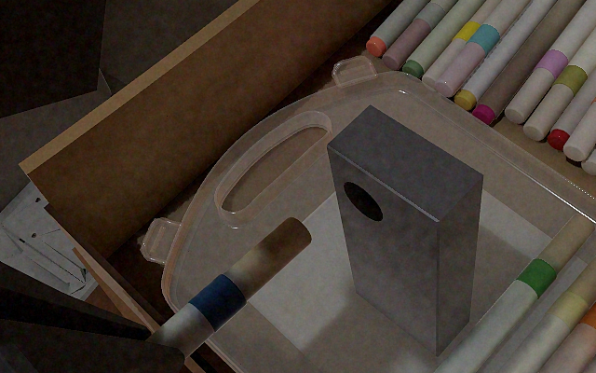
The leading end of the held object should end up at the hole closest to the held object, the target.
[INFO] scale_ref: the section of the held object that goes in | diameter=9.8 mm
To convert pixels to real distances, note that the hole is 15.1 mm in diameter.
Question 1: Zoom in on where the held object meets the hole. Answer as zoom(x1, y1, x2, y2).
zoom(160, 70, 420, 330)
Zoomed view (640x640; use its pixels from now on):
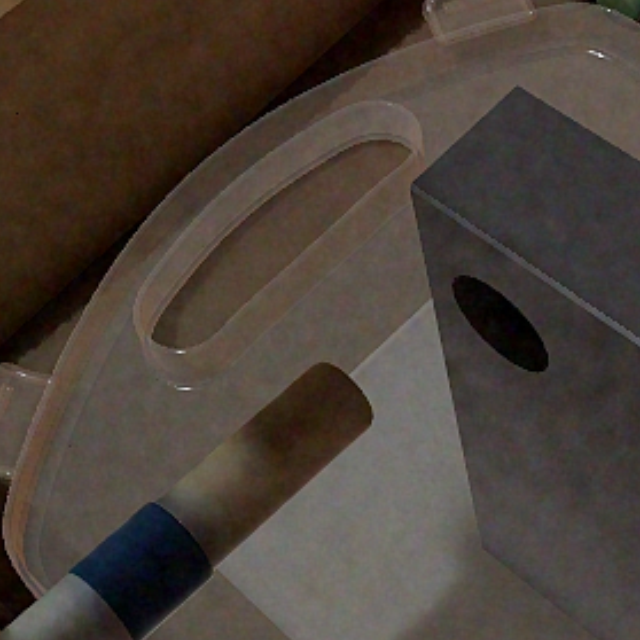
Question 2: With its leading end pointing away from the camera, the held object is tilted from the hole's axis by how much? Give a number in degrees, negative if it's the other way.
5
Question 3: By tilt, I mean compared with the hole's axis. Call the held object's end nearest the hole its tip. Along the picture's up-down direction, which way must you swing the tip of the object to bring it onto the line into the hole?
Upward
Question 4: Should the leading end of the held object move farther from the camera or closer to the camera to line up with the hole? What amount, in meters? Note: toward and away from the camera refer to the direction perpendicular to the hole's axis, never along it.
Closer, 0.003 m
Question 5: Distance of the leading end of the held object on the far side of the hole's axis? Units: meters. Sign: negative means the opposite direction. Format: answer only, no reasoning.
0.003
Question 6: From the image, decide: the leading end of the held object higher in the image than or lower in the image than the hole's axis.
Higher
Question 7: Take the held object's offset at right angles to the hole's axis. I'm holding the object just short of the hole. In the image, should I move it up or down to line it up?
down
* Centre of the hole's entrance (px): [499, 324]
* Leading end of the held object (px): [347, 391]
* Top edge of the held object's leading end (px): [318, 359]
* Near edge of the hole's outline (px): [517, 308]
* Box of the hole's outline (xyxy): [451, 275, 549, 372]
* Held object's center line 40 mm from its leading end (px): [86, 622]
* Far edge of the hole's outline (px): [483, 339]
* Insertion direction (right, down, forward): [0.69, -0.65, 0.31]
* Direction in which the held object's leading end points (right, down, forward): [0.70, -0.60, 0.39]
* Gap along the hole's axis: 0.018 m
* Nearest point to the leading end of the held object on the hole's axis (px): [393, 429]
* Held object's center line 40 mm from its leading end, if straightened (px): [93, 635]
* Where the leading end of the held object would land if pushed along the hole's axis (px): [453, 288]
